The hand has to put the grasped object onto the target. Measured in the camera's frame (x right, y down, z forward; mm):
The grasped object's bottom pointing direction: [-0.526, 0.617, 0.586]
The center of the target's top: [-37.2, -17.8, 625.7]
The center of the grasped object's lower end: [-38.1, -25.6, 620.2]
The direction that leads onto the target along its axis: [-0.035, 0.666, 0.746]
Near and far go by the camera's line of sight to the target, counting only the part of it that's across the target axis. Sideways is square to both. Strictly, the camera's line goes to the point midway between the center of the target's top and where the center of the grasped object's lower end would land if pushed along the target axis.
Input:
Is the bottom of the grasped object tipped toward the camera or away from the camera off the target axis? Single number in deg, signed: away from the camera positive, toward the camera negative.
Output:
-3

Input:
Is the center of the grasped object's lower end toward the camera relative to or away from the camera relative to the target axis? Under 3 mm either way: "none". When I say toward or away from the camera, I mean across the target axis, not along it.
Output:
none

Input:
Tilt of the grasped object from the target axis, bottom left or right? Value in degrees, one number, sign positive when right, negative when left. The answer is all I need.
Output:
-30

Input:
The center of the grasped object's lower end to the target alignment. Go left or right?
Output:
Right
